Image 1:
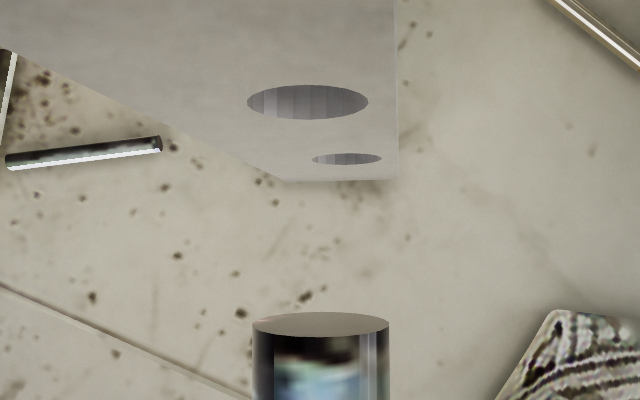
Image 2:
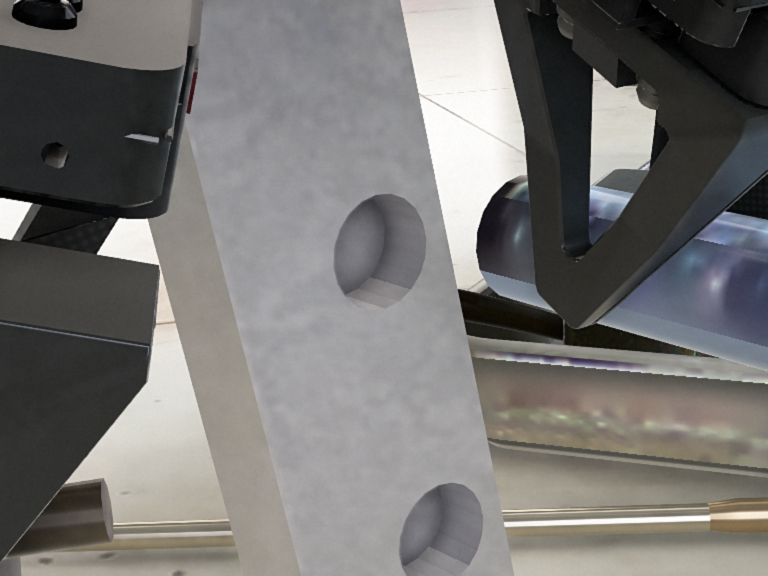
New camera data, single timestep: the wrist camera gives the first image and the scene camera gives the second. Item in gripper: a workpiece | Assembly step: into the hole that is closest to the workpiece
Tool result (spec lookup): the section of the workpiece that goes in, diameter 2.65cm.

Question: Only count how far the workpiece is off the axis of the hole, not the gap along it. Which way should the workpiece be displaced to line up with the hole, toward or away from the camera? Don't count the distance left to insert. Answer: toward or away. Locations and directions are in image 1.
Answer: away
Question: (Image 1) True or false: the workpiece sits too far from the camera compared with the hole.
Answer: False
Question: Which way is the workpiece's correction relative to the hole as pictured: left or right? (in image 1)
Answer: Left
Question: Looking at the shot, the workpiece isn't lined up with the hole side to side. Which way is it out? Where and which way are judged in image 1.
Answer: Right
